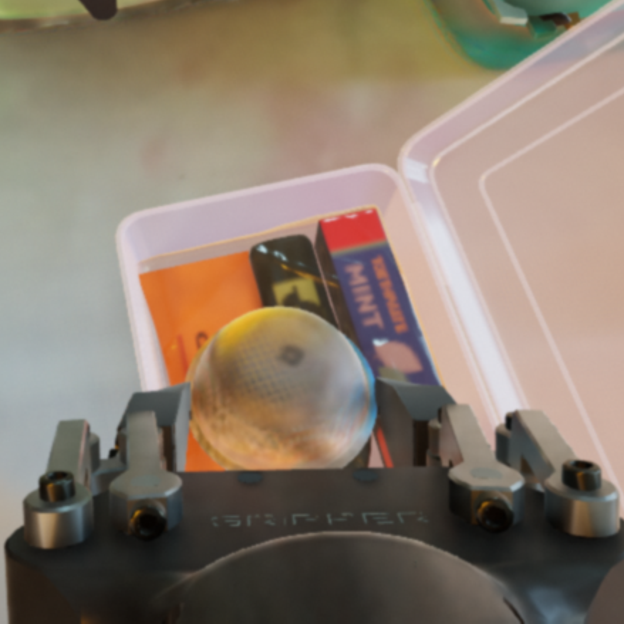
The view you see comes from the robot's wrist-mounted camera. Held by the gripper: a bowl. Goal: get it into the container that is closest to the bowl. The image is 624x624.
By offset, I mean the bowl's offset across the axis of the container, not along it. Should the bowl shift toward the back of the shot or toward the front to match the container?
Toward the back
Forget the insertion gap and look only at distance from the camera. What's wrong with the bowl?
Too close to the camera.
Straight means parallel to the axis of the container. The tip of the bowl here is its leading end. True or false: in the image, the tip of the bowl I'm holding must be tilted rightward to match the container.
False
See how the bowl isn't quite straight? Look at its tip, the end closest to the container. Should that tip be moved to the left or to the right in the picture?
Left
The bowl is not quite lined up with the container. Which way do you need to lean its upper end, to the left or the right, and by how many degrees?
To the right, 3.6°
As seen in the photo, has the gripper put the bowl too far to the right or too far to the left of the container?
It has put it too far to the left.
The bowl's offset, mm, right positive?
-10.8 mm
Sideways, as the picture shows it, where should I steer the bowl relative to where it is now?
Further right
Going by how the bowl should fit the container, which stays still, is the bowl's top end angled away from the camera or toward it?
The top end is angled 13.0 degrees away from the camera.
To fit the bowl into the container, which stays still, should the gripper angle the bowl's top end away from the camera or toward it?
Angle the top end 13.0 degrees toward the camera.
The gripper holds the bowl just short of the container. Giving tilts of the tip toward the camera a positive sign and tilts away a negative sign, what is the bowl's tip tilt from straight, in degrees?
+13.0°
